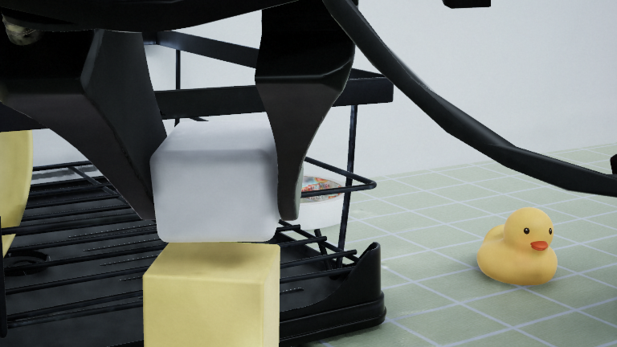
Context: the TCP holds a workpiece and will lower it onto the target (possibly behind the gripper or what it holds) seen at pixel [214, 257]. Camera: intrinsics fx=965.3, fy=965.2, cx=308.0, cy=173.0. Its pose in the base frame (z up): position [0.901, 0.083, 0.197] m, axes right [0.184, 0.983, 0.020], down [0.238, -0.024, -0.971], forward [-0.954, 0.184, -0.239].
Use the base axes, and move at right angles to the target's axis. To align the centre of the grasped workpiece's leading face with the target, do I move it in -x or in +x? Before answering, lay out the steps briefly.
Move right ≈ -3.3 mm, along [0.10, 1.00, 0.00]
Move away from the camera ≈ -5.1 mm, along [-1.00, 0.10, 0.00]
x: -3.3 × 0.1 + -5.1 × -1.0 = 4.8 mm
Final answer: +x

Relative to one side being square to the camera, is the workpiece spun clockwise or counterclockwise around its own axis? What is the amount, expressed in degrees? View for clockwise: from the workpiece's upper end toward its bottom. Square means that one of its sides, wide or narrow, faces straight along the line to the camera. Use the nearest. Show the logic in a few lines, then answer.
Across its bottom, its midline runs from (172, 222) to (280, 221)
Square to the camera, that would run from (170, 227) to (280, 217)
So it's rolled about 12° clockwise
Final answer: clockwise, 12°

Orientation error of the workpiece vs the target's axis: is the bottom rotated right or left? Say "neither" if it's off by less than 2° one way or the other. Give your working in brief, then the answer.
Bottom at (226, 222)
20 mm back along its center line: (220, 157)
If it were straight, that would be at (226, 155)
The difference has a component of 5.7 px left
At about 3.48 px/mm, that's 5.7 / 3.48 = 1.6 mm
Its upper end leans asin(1.6 / 20) = 5° that way, so its bottom points right
Final answer: right

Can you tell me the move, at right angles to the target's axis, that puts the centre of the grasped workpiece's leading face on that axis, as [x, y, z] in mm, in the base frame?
[4.7, -3.8, 0.0]

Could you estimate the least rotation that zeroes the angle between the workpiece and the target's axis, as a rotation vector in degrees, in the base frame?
[-5, -4, 0]

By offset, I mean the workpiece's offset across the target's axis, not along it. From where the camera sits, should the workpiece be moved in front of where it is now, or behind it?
in front

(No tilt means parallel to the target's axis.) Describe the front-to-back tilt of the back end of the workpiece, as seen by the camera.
Leaning toward the camera

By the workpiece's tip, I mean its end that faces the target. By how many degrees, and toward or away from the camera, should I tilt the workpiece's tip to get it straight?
5 degrees, toward the camera.
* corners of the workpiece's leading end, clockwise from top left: (185, 202), (287, 201), (272, 244), (158, 245)
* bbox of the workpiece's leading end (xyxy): [158, 201, 287, 245]
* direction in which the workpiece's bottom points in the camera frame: [0.05, 0.94, 0.32]
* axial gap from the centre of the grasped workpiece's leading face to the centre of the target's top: 9.2 mm
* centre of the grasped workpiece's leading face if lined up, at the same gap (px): (214, 227)
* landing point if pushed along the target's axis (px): (226, 252)
